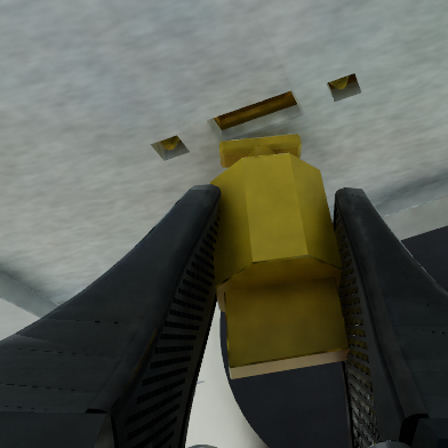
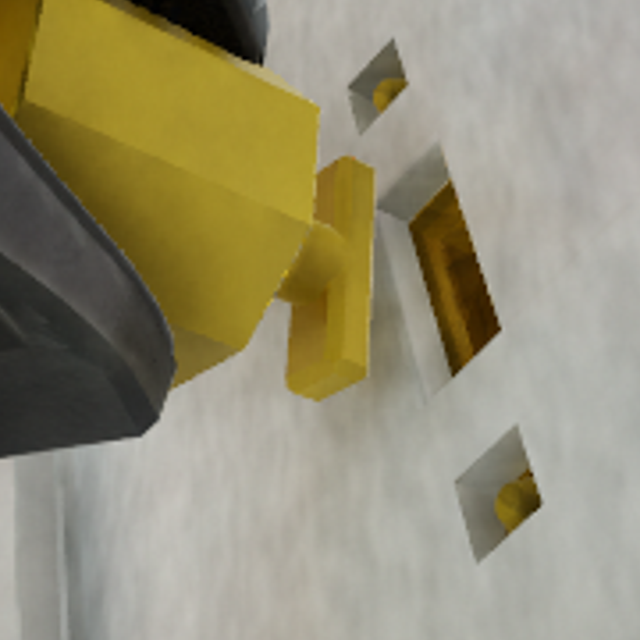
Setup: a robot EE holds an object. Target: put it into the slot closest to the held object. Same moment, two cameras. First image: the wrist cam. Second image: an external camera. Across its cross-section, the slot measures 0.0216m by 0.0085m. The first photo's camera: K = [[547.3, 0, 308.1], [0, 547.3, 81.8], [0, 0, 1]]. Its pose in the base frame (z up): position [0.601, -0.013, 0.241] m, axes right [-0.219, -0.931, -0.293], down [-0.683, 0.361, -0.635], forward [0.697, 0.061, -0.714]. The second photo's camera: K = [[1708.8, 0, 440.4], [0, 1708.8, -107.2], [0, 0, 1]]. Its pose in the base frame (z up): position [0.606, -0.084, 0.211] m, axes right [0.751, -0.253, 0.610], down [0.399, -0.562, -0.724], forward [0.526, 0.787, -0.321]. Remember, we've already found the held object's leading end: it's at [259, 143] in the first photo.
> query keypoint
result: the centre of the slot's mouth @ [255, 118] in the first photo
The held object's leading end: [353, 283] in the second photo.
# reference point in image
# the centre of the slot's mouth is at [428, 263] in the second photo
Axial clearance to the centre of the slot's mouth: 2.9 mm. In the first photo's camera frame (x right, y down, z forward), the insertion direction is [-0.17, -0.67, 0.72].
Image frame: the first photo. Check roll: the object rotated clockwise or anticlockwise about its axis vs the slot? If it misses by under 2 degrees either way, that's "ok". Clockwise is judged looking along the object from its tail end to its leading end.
Clockwise

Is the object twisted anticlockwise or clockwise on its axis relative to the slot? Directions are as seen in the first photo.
Clockwise

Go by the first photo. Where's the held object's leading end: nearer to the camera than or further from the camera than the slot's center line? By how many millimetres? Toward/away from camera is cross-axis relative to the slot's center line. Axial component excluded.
Further, 6.2 mm

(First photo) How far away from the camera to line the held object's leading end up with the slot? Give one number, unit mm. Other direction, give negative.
-6.2

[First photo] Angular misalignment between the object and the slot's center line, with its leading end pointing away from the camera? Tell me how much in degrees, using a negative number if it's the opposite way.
-0.9

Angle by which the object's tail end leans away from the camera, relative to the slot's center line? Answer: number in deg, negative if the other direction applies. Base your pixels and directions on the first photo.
0.9
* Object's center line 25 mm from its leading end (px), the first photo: [271, 231]
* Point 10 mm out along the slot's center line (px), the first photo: [260, 149]
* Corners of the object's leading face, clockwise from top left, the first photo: [218, 138], [299, 130], [298, 148], [220, 156]
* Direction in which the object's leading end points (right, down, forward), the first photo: [-0.17, -0.68, 0.71]
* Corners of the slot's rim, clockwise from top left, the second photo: [434, 141], [495, 326], [421, 398], [371, 207]
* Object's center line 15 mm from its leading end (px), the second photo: [207, 221]
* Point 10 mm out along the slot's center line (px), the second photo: [335, 220]
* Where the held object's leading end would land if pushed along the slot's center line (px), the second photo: [379, 294]
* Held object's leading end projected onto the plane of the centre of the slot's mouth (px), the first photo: [258, 135]
